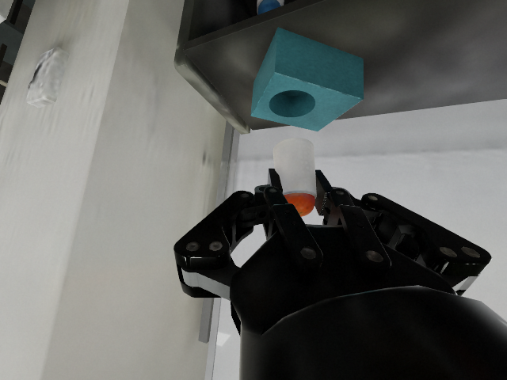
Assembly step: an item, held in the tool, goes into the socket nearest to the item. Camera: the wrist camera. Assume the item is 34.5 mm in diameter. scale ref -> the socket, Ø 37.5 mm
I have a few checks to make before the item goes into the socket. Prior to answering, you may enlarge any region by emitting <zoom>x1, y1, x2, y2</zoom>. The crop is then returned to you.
<zoom>210, 50, 390, 230</zoom>
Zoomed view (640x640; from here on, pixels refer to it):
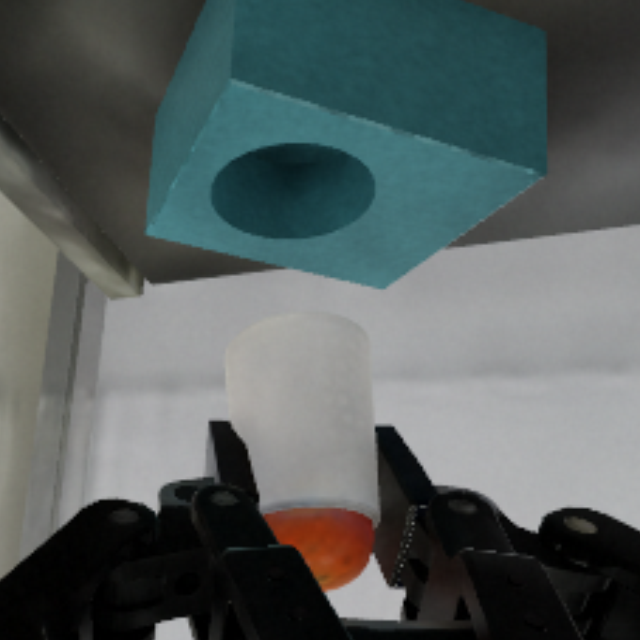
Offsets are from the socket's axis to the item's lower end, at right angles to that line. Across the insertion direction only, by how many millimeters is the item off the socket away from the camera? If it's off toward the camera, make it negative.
+14 mm
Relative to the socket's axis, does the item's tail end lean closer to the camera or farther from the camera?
closer
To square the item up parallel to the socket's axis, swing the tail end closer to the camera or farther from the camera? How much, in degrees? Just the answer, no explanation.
farther, 11 deg
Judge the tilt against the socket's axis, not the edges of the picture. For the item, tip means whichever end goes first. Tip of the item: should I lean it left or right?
Right.
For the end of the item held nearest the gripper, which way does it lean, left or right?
right
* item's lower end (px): (296, 350)
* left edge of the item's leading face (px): (224, 355)
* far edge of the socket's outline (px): (289, 239)
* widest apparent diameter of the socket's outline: 166 px
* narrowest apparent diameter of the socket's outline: 96 px
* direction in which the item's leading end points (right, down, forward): [0.02, -0.93, 0.36]
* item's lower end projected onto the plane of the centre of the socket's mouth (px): (302, 228)
